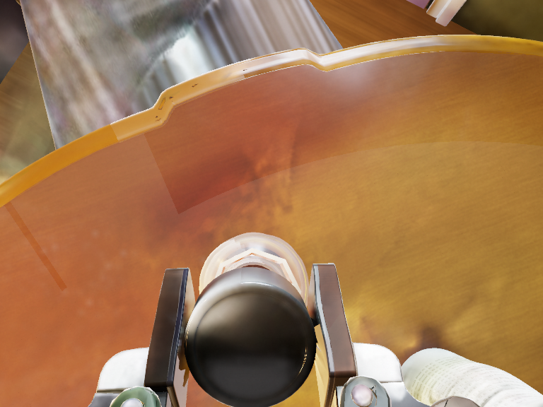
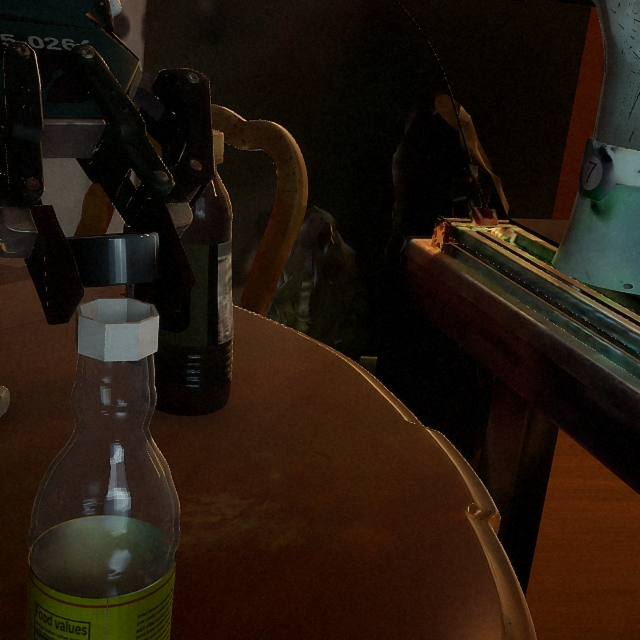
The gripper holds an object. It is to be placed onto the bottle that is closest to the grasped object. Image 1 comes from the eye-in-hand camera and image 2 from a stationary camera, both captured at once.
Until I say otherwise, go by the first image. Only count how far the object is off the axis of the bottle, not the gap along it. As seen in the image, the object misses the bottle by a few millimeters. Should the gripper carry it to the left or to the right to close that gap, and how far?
To the right, 1 mm
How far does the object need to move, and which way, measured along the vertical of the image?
8 mm toward the top
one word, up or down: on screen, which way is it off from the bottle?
down
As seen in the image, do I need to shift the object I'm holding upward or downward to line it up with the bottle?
upward
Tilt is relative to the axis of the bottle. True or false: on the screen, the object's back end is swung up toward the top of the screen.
False
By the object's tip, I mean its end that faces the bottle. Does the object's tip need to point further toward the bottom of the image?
Yes
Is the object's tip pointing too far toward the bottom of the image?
No
